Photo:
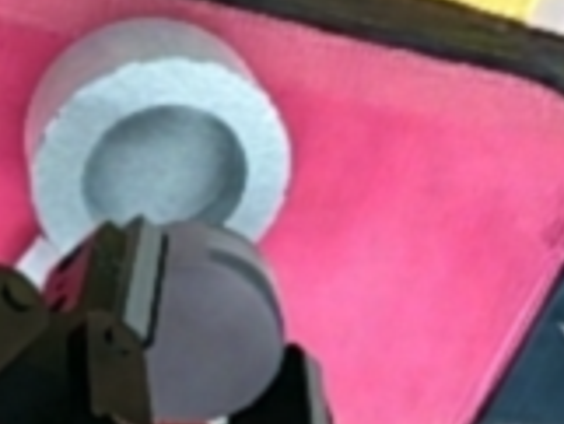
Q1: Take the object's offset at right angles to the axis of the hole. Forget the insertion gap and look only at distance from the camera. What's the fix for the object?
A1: Move it toward the camera.

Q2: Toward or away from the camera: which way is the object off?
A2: Away from the camera

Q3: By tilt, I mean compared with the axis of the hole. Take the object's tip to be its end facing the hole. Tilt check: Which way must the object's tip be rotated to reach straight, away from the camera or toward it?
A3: The tip must be rotated 9° toward the camera.

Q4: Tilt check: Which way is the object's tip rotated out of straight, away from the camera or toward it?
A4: The tip is rotated 9° away from the camera.

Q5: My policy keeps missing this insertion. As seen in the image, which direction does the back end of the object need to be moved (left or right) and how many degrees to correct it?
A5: Right, 8 degrees

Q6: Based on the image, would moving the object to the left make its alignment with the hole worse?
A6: Yes

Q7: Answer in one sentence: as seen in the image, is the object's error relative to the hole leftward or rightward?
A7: Its error is leftward.
